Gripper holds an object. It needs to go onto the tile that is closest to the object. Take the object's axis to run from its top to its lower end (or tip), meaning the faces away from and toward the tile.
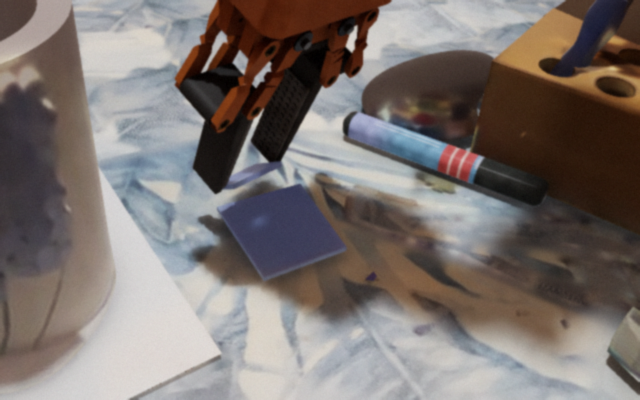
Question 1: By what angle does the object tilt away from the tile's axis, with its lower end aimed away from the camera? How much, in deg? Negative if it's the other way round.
-26
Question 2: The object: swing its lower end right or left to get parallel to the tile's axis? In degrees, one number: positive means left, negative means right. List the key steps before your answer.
Lower end at (248, 177)
10 mm back along its center line: (242, 161)
If it were straight, that would be at (247, 163)
The difference has a component of 5.2 px left
At about 1.79 px/mm, that's 5.2 / 1.79 = 2.9 mm
Its top leans asin(2.9 / 10) = 17° that way, so its lower end points right
Answer: 17
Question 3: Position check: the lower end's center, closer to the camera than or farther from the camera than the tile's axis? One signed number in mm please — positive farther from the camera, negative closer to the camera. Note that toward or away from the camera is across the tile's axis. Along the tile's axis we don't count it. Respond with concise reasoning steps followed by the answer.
Lower end at (248, 177), tile at (282, 225)
Gap along the axis ≈ 25.1 mm
Pushed straight on, it lands at (248, 210)
Its miss has a component of 15.5 px farther from the camera
Scale that way ≈ 1.16 px/mm
Offset = 15.5 / 1.16 = 13.4 mm
Answer: 13.4
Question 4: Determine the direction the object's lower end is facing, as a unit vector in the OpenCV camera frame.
[0.27, 0.92, 0.27]
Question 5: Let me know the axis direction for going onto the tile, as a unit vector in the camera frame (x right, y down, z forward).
[-0.05, 0.75, 0.66]
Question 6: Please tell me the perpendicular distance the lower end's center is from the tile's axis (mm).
23.7 mm
